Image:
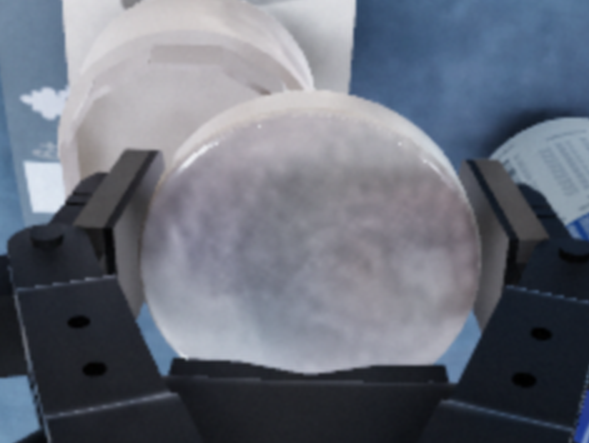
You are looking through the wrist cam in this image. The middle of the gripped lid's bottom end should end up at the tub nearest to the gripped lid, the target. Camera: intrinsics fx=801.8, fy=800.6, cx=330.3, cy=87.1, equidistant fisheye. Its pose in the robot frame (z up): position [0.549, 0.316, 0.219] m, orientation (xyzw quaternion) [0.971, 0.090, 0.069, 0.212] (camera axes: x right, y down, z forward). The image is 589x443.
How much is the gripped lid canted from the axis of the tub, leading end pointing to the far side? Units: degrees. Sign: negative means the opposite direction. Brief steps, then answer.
If it were straight, the gripped lid would be seen about 36° from end-on
It's seen about 27° from end-on
Its rear end leans 36 - 27 = 9° to the near side, so its leading end points to the far side
Answer: 9

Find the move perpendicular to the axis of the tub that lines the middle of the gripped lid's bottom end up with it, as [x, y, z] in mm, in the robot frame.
[-23.2, -1.9, 0.0]

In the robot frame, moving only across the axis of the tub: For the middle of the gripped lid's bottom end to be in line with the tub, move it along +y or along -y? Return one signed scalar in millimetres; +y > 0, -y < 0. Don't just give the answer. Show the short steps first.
Move right ≈ -23.2 mm, along [0.99, 0.16, 0.00]
Move to the far side ≈ -1.8 mm, along [0.16, -0.99, 0.00]
y: -23.2 × 0.16 + -1.8 × -0.99 = -1.9 mm
Answer: -1.9

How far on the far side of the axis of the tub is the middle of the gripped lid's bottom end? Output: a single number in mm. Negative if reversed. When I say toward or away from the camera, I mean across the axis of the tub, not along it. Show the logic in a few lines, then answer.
Leading end at x=309, y=243, tub at x=186, y=181
Gap along the axis ≈ 18.5 mm
Pushed straight on, it lands at x=303, y=188
Its miss has a component of 7.5 px to the far side
Scale that way ≈ 4.25 px/mm
Offset = 7.5 / 4.25 = 1.8 mm
Answer: 1.8

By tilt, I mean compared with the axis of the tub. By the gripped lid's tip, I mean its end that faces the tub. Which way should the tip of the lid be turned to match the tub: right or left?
Left

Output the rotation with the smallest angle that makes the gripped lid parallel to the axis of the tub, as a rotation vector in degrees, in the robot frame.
[8, 6, 0]
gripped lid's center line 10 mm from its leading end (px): x=309, y=269
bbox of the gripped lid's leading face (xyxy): [150, 88, 470, 372]
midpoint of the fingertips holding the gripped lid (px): x=310, y=206
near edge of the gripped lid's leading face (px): x=316, y=88
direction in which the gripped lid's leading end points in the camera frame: [-0.01, -0.28, 0.96]
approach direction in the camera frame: [-0.09, -0.42, 0.90]
